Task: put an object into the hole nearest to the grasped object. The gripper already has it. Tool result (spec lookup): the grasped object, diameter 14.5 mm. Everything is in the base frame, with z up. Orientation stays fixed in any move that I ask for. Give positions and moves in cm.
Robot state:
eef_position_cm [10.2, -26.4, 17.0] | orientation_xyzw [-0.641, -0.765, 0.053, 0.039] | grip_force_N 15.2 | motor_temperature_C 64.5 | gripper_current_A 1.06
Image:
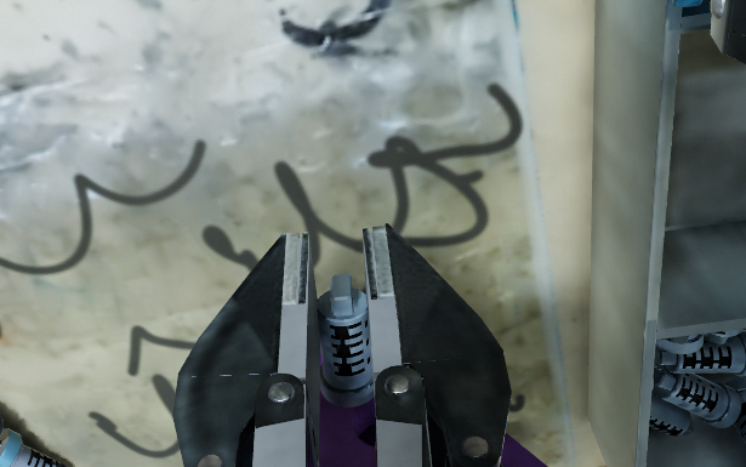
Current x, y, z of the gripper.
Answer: [10.2, -26.4, 17.0]
